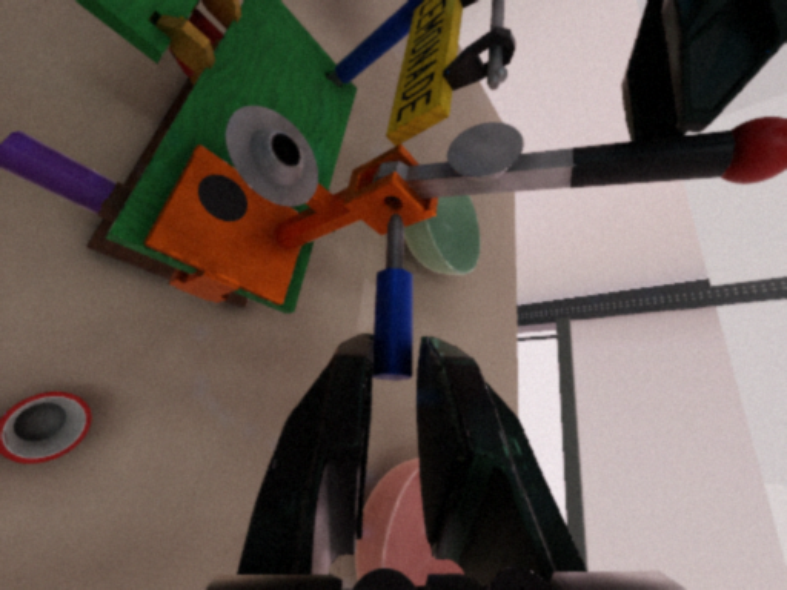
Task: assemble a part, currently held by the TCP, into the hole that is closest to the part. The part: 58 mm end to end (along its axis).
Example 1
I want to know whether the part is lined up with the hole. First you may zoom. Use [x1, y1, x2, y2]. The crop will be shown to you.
[310, 150, 470, 310]
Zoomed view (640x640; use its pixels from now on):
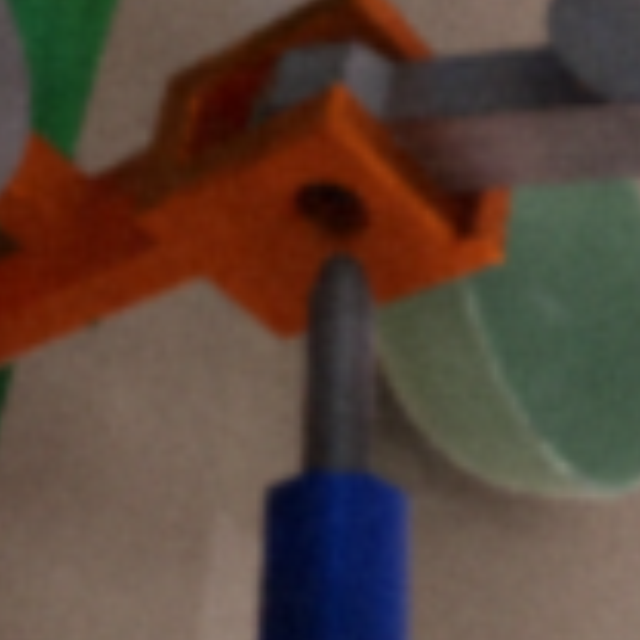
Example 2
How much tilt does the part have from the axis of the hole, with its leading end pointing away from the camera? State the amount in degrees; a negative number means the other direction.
0
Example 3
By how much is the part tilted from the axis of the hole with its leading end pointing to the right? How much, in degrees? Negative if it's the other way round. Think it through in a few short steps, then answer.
Leading end at (341, 263)
30 mm back along its center line: (334, 562)
If it were straight, that would be at (286, 556)
The difference has a component of 47.8 px to the right
At about 12.01 px/mm, that's 47.8 / 12.01 = 4.0 mm
Its back end leans asin(4.0 / 30) = 8° that way, so its leading end points to the left
=> -8
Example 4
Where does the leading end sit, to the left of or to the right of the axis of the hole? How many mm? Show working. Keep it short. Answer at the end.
Leading end at (341, 263), hole at (327, 211)
Gap along the axis ≈ 5.2 mm
Pushed straight in, it lands at (350, 217)
Its miss has a component of 23.3 px to the right
Scale that way ≈ 10.72 px/mm
Offset = 23.3 / 10.72 = 2.2 mm
=> Right, 2.2 mm
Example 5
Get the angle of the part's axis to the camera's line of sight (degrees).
54 deg
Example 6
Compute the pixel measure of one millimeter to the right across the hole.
10.7
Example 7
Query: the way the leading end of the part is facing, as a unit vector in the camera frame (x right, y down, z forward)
[0.02, -0.92, 0.38]
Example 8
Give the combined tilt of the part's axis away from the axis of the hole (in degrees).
8 deg
